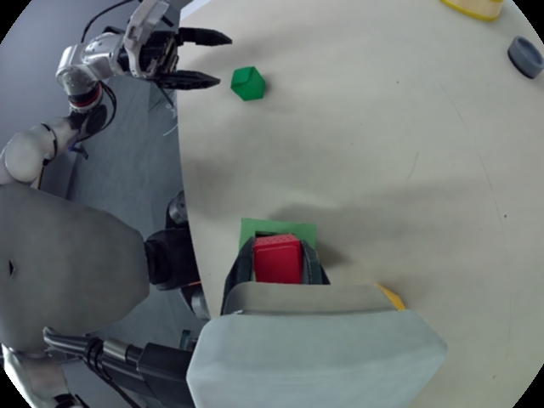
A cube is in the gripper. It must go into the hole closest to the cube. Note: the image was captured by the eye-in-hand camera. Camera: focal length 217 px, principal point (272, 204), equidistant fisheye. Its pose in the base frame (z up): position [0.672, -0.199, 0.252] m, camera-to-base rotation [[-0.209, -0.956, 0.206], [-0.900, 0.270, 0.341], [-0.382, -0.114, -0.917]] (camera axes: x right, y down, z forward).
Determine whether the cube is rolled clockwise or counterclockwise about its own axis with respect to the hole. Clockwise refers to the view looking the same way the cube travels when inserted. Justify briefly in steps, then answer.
Across its leading end, its midline runs from (256, 256) to (294, 252)
Matched to the hole, that would run from (256, 253) to (294, 256)
So it's rolled about 12° counterclockwise
Final answer: counterclockwise
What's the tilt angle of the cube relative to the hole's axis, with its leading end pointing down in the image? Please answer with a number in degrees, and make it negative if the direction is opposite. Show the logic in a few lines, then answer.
Leading end at (275, 254)
30 mm back along its center line: (277, 263)
If it were straight, that would be at (280, 254)
The difference has a component of 9.1 px down in the image
At about 1.42 px/mm, that's 9.1 / 1.42 = 6.4 mm
Its rear end leans asin(6.4 / 30) = 12° that way, so its leading end points up in the image
Final answer: -12
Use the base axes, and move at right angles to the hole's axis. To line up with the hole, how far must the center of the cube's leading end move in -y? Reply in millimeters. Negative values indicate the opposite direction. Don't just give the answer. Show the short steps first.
Move right ≈ -0.4 mm, along [-0.21, -0.86, -0.47]
Move down in the image ≈ -2.0 mm, along [-0.98, 0.18, 0.10]
y: -0.4 × -0.86 + -2.0 × 0.18 = 0.0 mm
Final answer: 0.0
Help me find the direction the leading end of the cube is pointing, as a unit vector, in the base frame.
[0.20, 0.38, -0.90]
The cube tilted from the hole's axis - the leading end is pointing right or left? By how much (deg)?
right, 4°
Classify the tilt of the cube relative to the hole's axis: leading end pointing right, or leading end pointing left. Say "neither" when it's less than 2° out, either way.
right
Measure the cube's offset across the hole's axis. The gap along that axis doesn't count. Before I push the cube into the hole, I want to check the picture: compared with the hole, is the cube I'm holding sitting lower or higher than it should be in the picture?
lower
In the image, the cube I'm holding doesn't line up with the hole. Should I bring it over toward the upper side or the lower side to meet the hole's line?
upper
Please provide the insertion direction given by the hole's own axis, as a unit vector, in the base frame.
[0.00, 0.48, -0.87]
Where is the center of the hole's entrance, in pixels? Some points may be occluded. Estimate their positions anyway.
(274, 252)
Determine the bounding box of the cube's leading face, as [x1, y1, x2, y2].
[253, 233, 295, 274]
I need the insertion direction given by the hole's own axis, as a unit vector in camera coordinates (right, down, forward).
[-0.10, 0.23, 0.97]
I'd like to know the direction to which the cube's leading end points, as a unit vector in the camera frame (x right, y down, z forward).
[-0.04, 0.02, 1.00]
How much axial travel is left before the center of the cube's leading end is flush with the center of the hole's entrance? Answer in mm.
Unclear when looking along the axis: probably 0 to 18 mm. A side view would help.
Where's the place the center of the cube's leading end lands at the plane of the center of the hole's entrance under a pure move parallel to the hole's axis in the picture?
(274, 254)
